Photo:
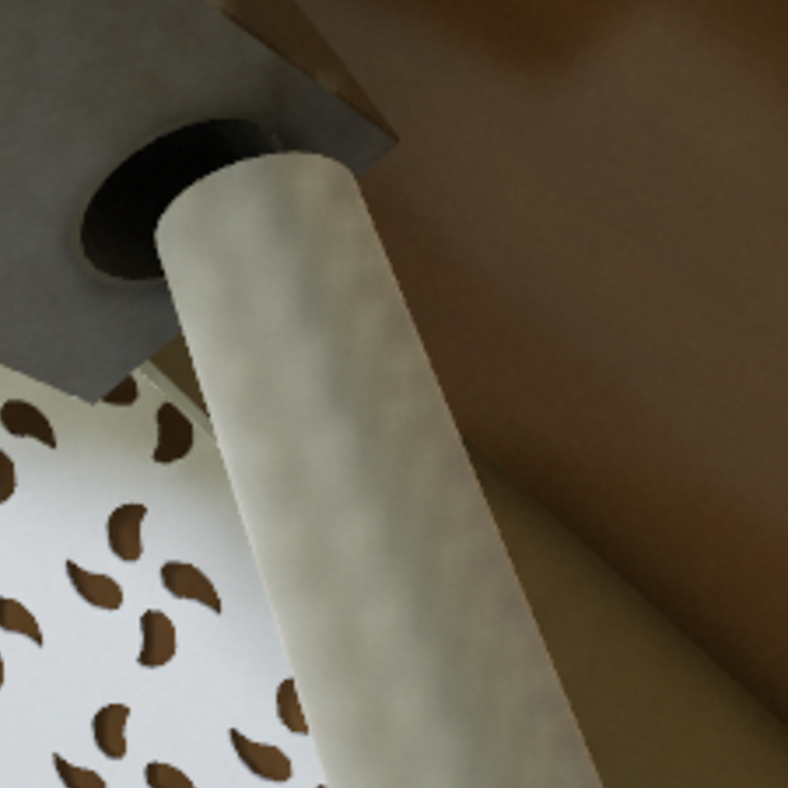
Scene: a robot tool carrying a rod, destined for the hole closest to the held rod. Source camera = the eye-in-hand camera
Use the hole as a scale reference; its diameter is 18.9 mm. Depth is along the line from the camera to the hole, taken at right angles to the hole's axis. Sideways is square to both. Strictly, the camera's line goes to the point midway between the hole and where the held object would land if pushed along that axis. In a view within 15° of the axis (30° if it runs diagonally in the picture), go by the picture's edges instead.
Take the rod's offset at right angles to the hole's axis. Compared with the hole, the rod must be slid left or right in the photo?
Left

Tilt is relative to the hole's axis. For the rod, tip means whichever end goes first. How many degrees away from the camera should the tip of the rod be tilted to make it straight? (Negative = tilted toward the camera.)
2°

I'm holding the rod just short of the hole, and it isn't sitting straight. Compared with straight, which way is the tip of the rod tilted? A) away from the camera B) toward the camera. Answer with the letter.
B

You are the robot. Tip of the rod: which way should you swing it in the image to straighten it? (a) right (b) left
b

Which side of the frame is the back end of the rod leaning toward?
Left
